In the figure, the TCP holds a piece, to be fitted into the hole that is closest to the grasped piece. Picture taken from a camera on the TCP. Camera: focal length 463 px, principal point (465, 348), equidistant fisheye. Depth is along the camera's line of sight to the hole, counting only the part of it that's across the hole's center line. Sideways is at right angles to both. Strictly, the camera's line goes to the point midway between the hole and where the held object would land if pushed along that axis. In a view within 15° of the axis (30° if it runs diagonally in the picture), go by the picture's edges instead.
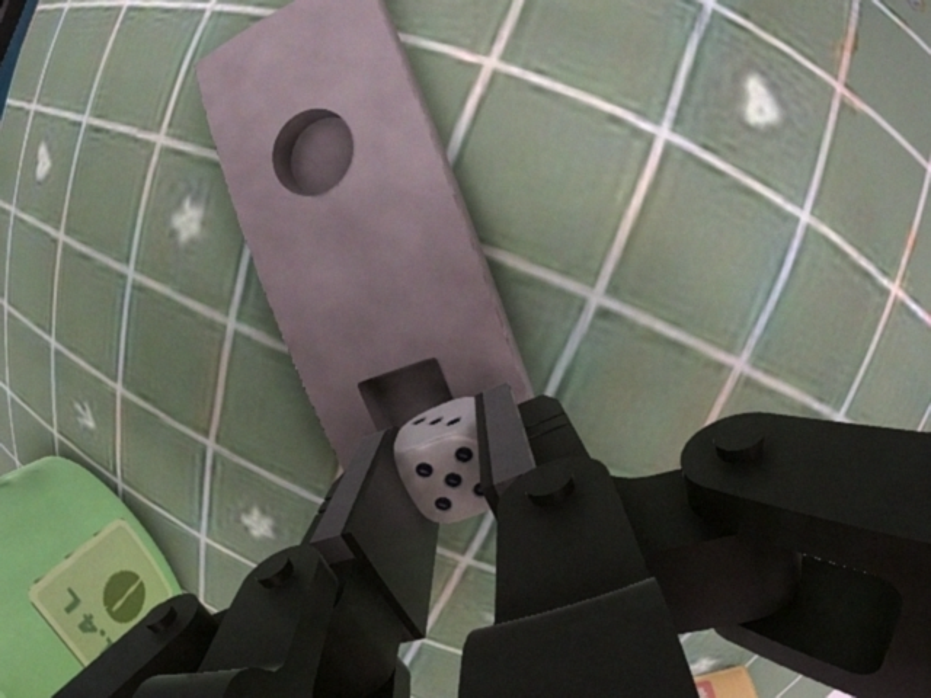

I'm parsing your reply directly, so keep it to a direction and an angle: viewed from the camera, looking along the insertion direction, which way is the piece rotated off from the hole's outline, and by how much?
counterclockwise 4°

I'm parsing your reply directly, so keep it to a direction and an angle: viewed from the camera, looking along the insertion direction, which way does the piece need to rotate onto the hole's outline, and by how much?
clockwise 4°

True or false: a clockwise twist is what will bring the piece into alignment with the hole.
True

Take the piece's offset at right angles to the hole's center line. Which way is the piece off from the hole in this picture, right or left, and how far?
Right, 12.0 mm

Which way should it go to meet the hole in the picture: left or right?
Left

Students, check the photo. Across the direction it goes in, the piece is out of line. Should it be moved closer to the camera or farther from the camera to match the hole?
Farther

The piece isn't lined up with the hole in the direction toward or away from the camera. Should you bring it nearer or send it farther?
Farther

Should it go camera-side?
No.

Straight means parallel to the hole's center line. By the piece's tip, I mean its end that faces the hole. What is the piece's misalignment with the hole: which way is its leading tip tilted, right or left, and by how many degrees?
Left, 5 degrees

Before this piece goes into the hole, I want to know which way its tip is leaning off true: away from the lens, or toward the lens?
Away from the lens

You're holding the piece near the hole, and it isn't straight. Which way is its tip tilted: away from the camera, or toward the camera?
away

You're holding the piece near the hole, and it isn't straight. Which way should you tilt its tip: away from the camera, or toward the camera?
toward
